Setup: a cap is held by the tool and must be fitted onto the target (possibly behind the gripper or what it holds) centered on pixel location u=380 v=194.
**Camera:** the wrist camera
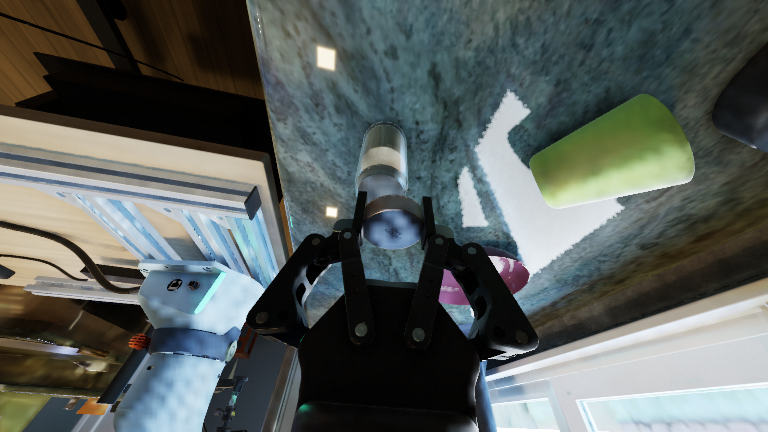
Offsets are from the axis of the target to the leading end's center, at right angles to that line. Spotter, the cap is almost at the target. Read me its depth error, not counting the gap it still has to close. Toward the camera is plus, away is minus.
-5.6 mm

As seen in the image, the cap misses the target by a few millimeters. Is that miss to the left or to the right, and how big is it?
To the right, 10.4 mm

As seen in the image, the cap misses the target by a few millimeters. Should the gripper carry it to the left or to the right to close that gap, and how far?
To the left, 10.4 mm

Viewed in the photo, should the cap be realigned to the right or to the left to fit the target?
Left
